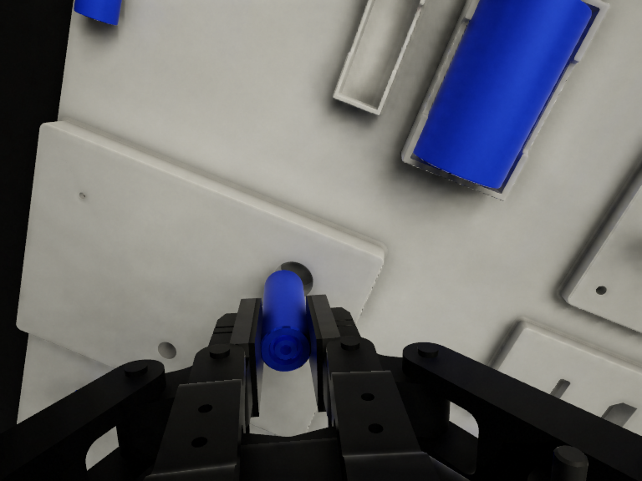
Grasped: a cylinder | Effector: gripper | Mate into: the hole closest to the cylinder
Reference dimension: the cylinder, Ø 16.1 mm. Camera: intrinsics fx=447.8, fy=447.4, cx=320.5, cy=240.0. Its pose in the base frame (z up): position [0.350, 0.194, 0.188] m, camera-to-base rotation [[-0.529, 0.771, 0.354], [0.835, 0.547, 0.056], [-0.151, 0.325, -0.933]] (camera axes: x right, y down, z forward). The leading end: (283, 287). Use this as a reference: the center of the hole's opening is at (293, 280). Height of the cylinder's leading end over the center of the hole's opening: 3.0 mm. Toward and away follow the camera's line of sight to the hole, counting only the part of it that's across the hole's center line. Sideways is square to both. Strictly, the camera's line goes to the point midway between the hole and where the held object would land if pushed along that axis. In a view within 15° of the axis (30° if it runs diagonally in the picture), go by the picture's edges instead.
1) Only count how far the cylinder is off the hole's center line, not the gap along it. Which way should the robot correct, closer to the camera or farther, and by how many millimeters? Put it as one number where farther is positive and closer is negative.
-3.4 mm

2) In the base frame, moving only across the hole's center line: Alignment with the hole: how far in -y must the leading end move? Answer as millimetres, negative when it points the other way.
-1.7

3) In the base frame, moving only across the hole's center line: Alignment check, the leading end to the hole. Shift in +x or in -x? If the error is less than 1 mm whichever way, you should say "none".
-x

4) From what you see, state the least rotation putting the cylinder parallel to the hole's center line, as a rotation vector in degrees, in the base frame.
[11, 9, 0]

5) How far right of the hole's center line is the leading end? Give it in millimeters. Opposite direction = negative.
-2.1

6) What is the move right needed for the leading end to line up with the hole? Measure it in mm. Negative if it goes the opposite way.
+2.1

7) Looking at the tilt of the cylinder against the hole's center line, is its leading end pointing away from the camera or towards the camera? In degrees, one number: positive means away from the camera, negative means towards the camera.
+8.3

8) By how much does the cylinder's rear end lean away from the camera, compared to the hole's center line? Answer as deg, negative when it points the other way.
-8.3

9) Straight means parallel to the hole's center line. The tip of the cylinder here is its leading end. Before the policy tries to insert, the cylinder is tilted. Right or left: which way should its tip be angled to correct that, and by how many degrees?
Right, 11.5 degrees

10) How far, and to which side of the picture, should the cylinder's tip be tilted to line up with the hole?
11.5° to the right

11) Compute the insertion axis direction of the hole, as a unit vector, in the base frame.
[0.00, 0.00, -1.00]

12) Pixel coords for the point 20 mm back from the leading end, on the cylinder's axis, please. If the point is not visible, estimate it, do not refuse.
(284, 308)

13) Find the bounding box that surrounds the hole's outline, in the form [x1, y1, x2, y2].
[273, 262, 312, 298]

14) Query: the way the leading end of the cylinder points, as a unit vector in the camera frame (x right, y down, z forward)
[-0.09, -0.29, 0.95]

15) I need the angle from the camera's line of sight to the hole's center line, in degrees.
27.2

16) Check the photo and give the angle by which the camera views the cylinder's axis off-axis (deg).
23.0

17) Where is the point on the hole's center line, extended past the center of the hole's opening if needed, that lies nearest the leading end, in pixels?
(291, 283)

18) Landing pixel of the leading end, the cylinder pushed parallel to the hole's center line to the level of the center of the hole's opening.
(285, 284)

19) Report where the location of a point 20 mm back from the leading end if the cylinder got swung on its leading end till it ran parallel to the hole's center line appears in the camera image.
(271, 310)
